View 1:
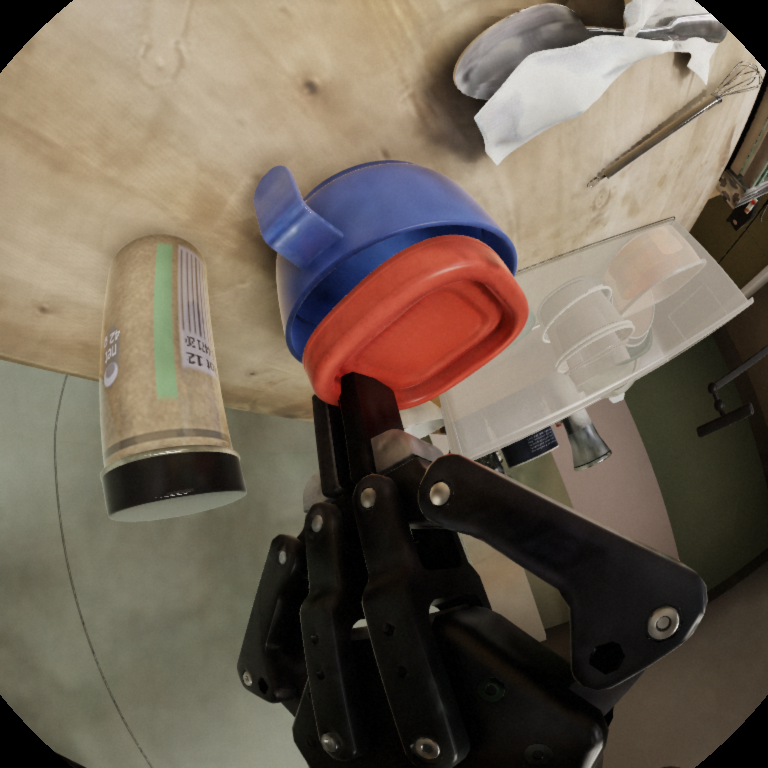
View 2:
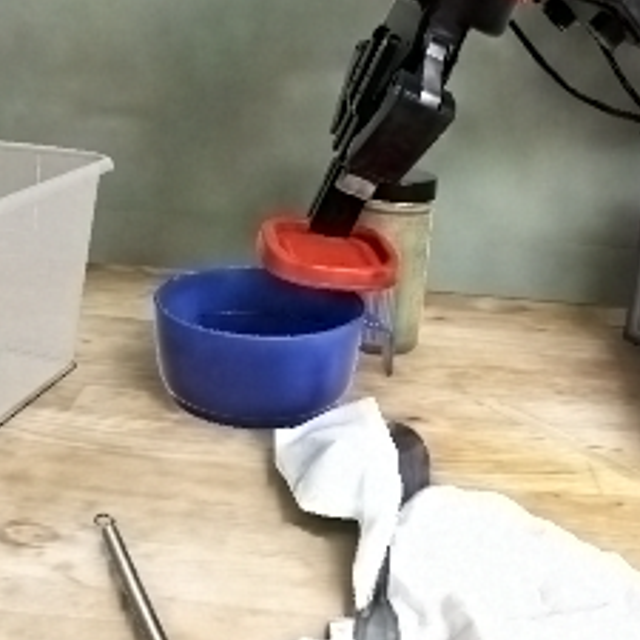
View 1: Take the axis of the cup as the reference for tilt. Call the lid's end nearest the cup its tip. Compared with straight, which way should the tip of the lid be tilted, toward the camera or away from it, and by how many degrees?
Toward the camera, 6°
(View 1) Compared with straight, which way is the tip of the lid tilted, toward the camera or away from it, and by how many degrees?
Away from the camera, 6°
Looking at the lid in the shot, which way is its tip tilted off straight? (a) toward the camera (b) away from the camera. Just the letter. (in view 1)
b
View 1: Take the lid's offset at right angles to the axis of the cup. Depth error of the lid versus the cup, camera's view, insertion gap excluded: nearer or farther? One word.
nearer
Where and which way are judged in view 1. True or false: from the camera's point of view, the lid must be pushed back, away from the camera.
True
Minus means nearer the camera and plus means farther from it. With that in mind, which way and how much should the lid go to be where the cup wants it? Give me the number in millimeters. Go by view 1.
+31.2 mm
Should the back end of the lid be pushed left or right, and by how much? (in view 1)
Left, 4°
